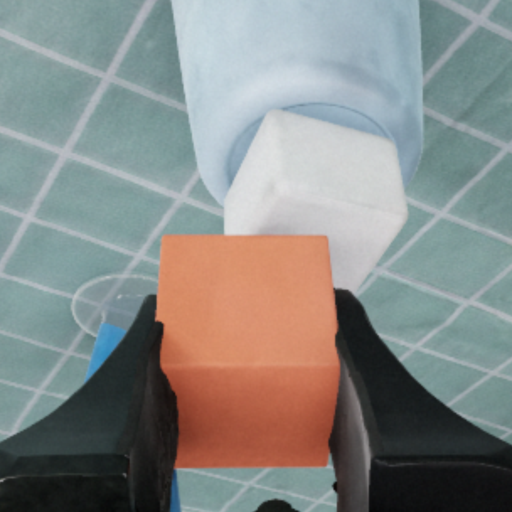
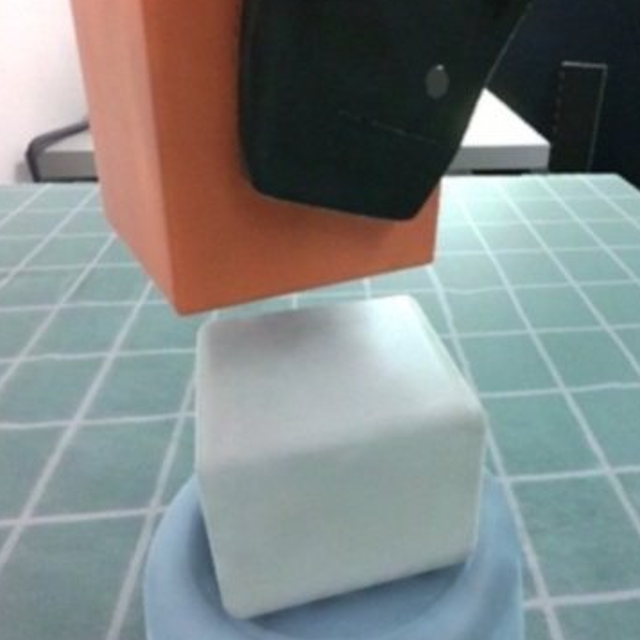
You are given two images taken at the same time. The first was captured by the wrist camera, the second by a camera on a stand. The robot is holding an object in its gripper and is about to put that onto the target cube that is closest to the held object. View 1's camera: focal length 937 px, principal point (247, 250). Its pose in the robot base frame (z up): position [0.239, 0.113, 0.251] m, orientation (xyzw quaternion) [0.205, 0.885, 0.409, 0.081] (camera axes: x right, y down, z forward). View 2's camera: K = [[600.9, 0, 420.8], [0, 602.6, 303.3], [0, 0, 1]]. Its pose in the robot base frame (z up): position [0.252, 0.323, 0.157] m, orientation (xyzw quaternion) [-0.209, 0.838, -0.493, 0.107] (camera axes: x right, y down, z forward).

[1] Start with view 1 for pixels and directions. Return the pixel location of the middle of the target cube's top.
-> (314, 251)

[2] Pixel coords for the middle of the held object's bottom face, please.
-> (243, 289)

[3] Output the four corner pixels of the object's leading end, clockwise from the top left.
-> (161, 232), (328, 233), (316, 340), (168, 340)

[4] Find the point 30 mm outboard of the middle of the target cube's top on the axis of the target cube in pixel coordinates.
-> (325, 359)

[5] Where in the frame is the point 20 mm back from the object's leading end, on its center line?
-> (245, 360)

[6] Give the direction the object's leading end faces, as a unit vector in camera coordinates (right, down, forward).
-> [-0.01, -0.71, 0.71]

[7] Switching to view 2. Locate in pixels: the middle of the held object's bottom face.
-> (265, 242)

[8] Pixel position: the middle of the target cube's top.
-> (328, 358)

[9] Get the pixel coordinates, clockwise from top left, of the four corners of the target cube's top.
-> (198, 315), (413, 288), (491, 413), (195, 469)

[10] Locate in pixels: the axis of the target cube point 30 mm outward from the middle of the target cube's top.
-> (315, 131)

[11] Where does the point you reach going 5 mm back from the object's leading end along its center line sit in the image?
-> (264, 209)

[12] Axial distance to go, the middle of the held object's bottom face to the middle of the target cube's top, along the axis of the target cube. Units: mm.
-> 11 mm

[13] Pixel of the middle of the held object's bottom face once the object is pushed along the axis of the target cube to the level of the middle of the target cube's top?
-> (272, 308)

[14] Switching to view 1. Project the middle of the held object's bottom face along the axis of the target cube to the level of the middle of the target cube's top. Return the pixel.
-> (242, 253)

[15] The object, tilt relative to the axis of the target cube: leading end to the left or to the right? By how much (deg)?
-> 0 degrees

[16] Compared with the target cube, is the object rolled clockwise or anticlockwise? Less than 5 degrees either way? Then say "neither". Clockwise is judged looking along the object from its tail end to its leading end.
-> anticlockwise

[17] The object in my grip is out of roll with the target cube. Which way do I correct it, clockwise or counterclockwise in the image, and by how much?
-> Clockwise, by 19°.

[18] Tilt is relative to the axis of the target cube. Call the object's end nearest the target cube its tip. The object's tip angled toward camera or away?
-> away

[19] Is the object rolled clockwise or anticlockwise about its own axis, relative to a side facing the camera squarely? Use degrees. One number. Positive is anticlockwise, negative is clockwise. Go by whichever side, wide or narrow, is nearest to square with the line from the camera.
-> -1

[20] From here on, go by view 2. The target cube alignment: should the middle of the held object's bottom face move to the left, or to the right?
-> right

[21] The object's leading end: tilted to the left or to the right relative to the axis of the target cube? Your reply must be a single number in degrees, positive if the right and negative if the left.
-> -4

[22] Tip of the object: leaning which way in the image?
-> Left
